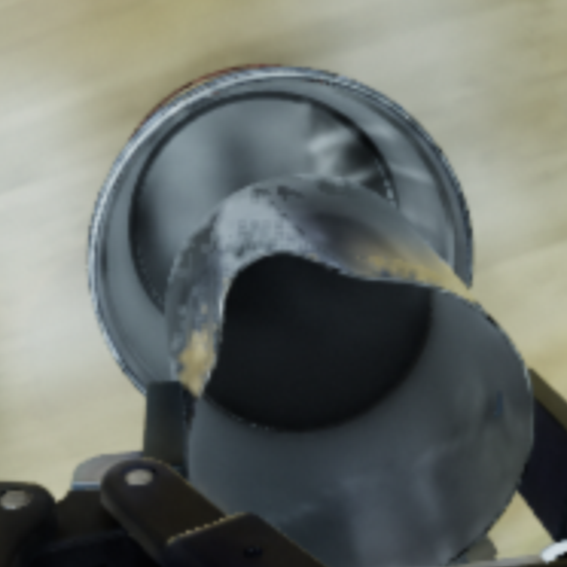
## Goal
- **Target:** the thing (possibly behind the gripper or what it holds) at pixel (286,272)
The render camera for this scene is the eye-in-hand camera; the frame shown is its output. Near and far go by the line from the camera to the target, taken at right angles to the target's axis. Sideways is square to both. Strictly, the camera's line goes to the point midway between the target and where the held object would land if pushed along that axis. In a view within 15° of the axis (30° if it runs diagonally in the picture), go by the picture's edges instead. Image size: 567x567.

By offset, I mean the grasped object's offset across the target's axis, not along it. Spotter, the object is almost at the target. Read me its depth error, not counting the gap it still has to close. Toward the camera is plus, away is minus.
-12.2 mm
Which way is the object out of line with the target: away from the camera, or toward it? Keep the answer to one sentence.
It is out of line away from the camera.
